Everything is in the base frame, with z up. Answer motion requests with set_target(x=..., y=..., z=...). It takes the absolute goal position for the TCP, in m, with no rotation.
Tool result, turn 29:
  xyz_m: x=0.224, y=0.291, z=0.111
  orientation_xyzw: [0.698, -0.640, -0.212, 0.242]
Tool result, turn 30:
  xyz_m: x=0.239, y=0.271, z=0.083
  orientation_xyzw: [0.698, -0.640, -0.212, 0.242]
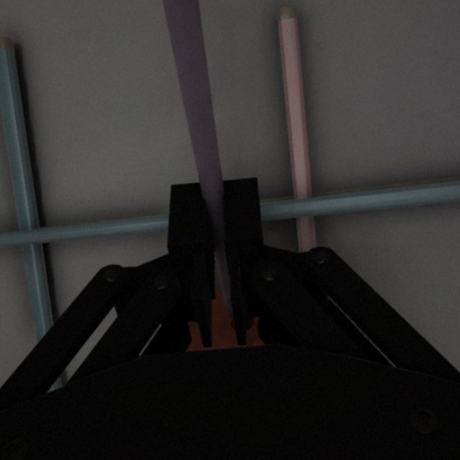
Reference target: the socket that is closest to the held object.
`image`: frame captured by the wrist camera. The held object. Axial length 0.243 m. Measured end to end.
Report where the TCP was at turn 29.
x=0.224, y=0.291, z=0.111
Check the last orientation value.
[0.698, -0.640, -0.212, 0.242]
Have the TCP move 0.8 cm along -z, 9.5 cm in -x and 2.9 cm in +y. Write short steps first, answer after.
Now at x=0.239, y=0.271, z=0.083
Move by x=-0.095, y=0.029, z=-0.008
x: 0.239 - 0.095 = 0.144
y: 0.271 + 0.029 = 0.300
z: 0.083 - 0.008 = 0.075
Answer: set_target(x=0.144, y=0.300, z=0.075)
